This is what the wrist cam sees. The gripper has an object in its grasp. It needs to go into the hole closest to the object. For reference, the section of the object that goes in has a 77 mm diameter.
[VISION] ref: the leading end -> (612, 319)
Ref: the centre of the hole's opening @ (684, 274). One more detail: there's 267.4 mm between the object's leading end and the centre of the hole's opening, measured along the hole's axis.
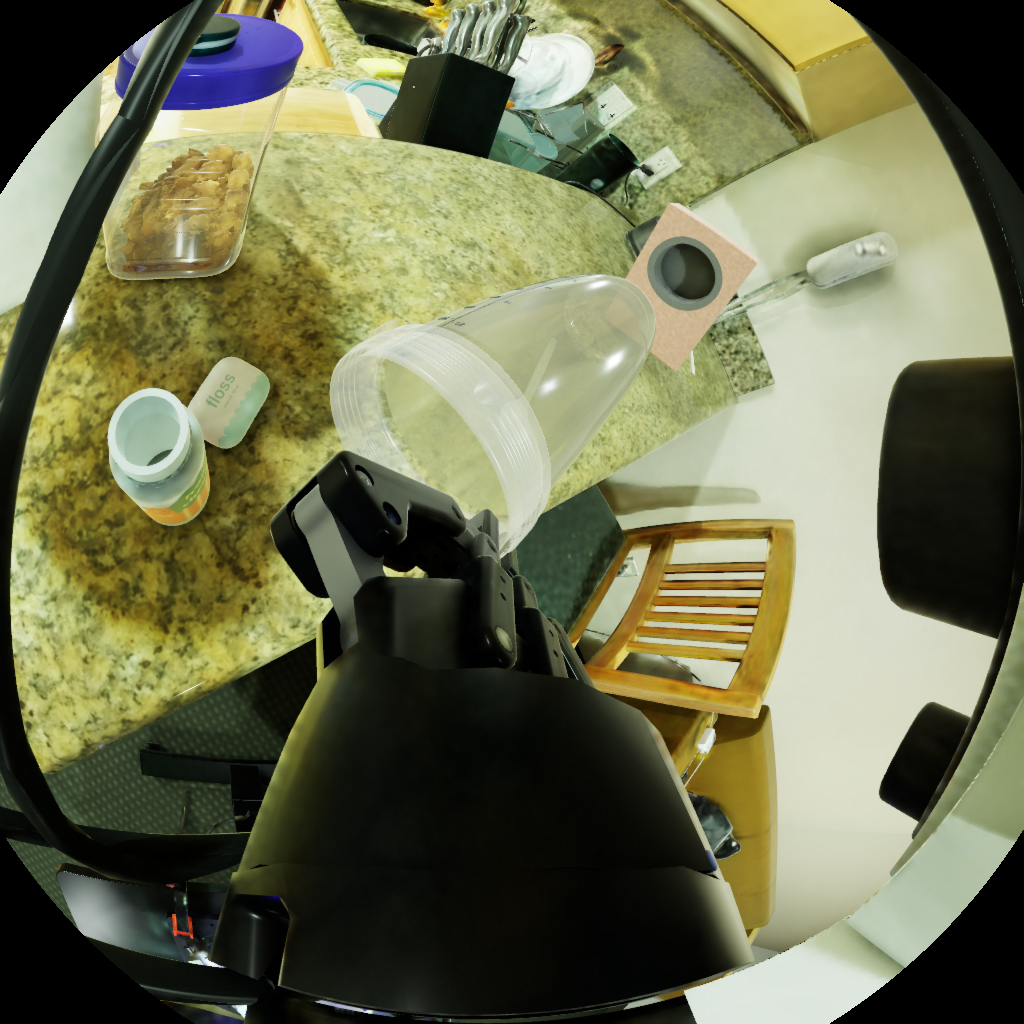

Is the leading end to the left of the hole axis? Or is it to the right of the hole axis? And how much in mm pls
9 mm right
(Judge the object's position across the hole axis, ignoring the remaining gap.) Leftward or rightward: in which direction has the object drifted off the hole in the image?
Rightward
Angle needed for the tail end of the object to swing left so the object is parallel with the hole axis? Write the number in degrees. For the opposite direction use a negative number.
-1
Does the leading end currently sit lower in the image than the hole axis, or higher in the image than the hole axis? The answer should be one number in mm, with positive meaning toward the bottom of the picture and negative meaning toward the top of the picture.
-6
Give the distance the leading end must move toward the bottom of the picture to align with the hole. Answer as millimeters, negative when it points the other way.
6
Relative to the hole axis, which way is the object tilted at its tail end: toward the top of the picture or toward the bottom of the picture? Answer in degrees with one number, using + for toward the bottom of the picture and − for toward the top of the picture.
2
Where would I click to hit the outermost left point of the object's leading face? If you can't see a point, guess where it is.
(572, 308)
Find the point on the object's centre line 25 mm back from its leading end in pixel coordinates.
(597, 329)
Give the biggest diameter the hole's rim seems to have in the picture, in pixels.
63
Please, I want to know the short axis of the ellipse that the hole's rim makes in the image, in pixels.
56
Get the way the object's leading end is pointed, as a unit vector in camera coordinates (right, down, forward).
[0.58, -0.61, 0.54]
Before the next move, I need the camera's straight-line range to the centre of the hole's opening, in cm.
55.5 cm
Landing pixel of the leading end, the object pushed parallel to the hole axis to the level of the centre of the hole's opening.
(691, 271)
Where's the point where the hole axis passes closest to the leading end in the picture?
(600, 323)
